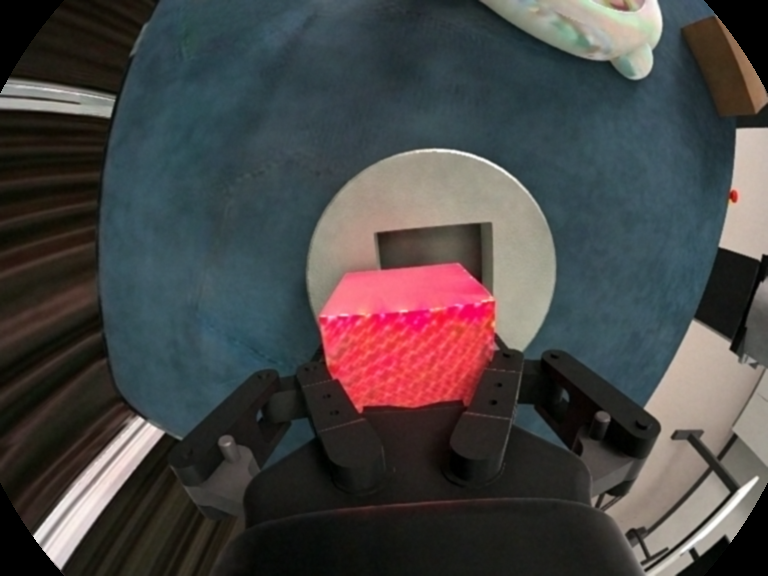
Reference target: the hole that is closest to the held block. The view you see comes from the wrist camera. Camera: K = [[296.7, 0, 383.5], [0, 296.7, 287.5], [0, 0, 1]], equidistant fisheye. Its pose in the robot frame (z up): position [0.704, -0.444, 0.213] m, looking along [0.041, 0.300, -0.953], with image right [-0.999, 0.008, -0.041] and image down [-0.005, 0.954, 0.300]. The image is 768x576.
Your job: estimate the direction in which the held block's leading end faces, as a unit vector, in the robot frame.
[0.00, 0.03, -1.00]
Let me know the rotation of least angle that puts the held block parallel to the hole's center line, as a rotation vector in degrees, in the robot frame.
[-2, 0, 0]
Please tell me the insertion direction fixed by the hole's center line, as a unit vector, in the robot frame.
[0.00, 0.00, -1.00]
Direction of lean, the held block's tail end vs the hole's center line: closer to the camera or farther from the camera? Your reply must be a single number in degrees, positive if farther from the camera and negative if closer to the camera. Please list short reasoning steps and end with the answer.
If it were straight, the held block would be seen about 24° from end-on
It's seen about 22° from end-on
Its tail end leans 24 - 22 = 2° closer to the camera, so its leading end points farther from the camera
So: -2
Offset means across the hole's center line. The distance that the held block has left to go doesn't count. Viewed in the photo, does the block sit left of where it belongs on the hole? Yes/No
Yes
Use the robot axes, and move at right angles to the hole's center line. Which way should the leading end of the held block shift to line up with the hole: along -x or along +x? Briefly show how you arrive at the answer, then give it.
Move right ≈ 23.7 mm, along [-0.97, -0.24, 0.00]
Move farther from the camera ≈ -17.9 mm, along [-0.24, 0.97, 0.00]
x: 23.7 × -0.97 + -17.9 × -0.24 = -18.7 mm
So: -x
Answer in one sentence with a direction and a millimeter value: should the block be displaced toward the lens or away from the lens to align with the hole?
It should be displaced 17.9 mm toward the lens.
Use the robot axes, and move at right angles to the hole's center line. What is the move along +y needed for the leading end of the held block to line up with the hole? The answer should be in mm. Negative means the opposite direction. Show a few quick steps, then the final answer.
Move right ≈ 23.7 mm, along [-0.97, -0.24, 0.00]
Move farther from the camera ≈ -17.9 mm, along [-0.24, 0.97, 0.00]
y: 23.7 × -0.24 + -17.9 × 0.97 = -23.1 mm
So: -23.1
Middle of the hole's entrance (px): (437, 285)
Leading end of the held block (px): (406, 322)
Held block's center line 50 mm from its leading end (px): (408, 362)
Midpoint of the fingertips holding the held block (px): (408, 345)
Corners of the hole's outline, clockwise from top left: (372, 232), (492, 221), (492, 332), (385, 343)
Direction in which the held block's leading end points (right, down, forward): [0.04, -0.27, 0.96]
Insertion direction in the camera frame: [0.04, -0.30, 0.95]
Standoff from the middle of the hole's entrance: 2.1 mm
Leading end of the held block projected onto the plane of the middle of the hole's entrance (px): (406, 320)
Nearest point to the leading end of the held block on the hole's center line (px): (438, 286)
